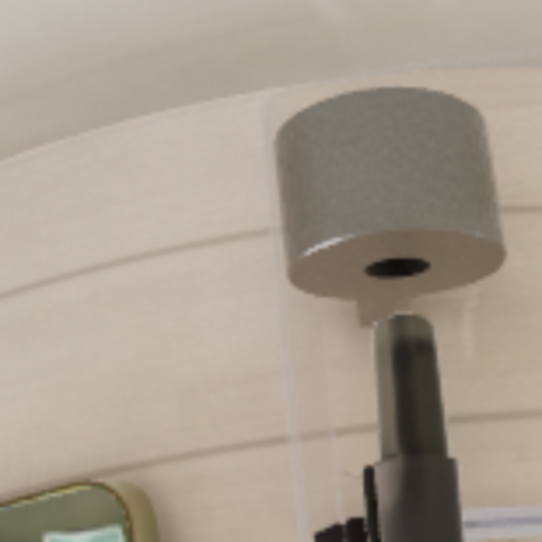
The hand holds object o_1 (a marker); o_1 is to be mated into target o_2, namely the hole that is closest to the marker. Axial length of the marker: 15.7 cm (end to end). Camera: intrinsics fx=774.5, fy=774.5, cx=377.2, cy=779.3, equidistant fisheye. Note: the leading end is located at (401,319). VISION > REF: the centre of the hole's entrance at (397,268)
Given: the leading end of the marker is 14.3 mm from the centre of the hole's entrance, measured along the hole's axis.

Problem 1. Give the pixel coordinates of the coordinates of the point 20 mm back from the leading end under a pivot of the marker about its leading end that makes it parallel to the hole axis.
(411,409)
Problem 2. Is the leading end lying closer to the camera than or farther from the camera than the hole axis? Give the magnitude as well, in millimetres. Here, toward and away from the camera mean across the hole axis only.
Hard to tell from this view: somewhere between 16 mm closer and 5 mm closer. I'd look again from closer, or from another side.
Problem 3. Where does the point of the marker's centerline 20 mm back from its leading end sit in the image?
(410,407)
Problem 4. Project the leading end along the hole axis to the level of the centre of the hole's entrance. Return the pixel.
(394,258)
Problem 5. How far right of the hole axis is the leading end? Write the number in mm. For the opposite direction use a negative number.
0
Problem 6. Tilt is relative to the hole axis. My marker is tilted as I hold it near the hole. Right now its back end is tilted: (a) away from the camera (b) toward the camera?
b
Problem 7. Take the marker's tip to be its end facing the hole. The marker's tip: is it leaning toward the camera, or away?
away
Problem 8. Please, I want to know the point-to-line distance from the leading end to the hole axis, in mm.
7
